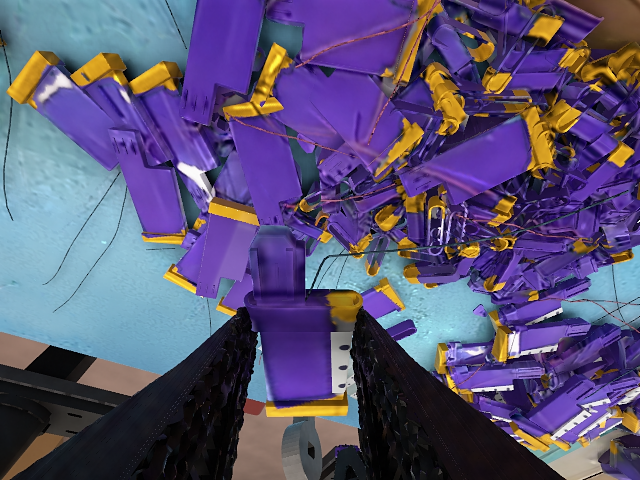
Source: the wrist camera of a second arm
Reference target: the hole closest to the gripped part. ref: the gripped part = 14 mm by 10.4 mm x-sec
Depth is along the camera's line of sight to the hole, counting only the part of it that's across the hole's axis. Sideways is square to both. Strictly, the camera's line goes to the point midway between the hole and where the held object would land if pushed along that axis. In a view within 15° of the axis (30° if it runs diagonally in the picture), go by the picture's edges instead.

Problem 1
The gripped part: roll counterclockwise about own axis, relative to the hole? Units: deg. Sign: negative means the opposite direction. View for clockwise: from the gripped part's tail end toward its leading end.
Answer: 3.2

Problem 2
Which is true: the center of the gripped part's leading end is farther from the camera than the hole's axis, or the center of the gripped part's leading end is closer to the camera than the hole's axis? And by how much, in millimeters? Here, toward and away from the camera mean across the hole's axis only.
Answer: Hard to tell from this view: probably between 5.0 mm closer and 5.0 mm farther. A closer look or another angle would help.

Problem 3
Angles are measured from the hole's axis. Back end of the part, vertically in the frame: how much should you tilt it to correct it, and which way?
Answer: 12.9°, up

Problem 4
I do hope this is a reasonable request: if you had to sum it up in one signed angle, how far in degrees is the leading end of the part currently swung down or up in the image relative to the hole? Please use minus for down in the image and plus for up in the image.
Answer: +12.9°

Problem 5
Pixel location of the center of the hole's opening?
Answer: (311, 450)

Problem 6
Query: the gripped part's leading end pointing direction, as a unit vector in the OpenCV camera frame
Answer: [-0.95, 0.16, 0.26]

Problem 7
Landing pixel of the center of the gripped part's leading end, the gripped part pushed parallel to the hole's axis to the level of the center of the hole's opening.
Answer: (311, 459)

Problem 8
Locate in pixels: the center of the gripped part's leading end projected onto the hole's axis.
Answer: (335, 444)
